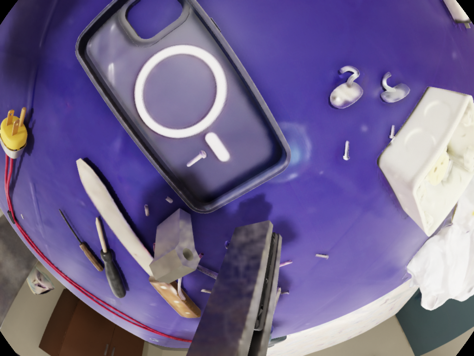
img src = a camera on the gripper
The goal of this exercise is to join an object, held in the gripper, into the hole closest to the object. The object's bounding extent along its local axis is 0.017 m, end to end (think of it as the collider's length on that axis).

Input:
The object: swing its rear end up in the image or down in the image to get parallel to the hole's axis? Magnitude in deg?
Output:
Hard to tell from this view: somewhere between 35° up and 4° down. A closer look or another angle would help.

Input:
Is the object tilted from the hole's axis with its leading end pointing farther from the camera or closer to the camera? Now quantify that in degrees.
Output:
Can't tell exactly from this view: somewhere between 28° closer and 11° farther. I'd look again from closer, or from another side.

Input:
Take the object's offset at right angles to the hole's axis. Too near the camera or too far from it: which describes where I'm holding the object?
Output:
Too near the camera.

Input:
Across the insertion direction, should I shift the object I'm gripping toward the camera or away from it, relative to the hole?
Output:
I should shift it away from the camera.
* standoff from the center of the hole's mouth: 28.3 mm
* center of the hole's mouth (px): (188, 254)
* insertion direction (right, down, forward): [-0.77, 0.59, 0.25]

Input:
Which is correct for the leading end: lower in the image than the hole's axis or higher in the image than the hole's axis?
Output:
lower
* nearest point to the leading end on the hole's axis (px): (221, 233)
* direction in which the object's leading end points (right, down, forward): [-0.84, 0.44, 0.31]
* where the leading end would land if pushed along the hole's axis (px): (192, 265)
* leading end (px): (226, 245)
